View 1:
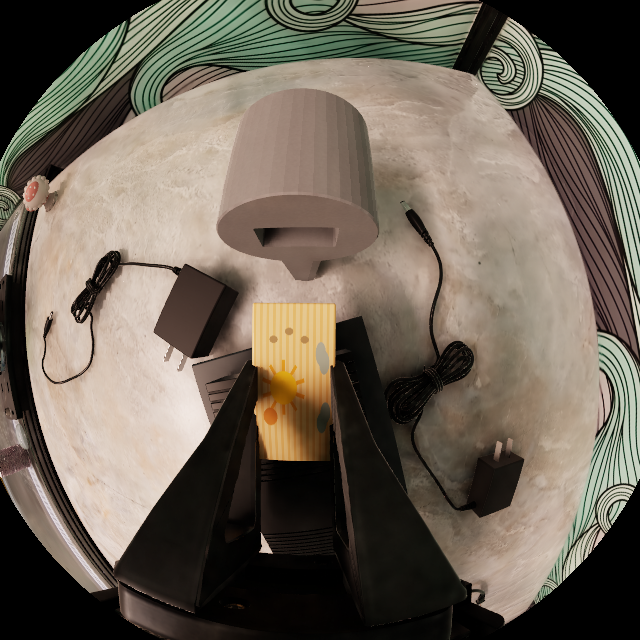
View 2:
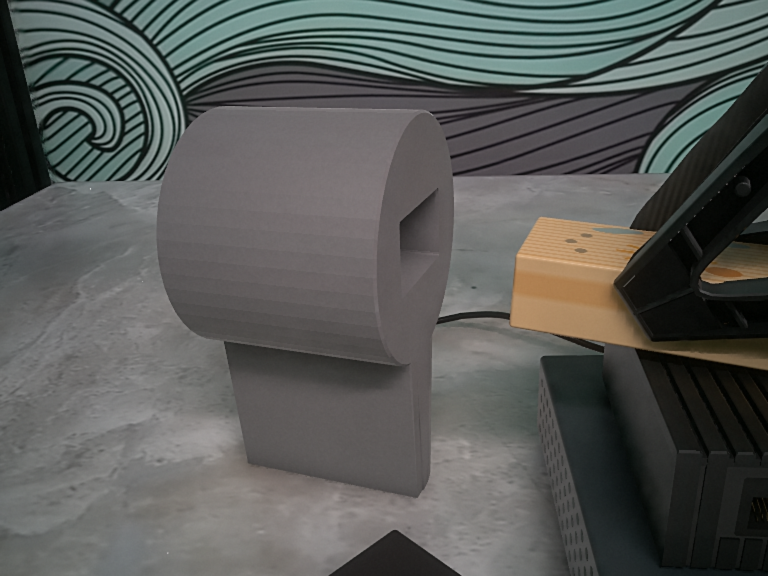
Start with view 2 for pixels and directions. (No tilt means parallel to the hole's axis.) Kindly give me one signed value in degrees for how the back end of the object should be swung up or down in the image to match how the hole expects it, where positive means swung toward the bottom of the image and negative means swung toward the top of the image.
-3°

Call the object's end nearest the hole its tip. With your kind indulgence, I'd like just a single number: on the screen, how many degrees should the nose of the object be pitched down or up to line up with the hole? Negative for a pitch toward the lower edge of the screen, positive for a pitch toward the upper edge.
-3°

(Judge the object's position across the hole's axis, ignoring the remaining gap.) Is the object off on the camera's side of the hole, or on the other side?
the other side

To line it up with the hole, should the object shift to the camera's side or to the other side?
the camera's side

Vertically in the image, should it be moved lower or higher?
Higher
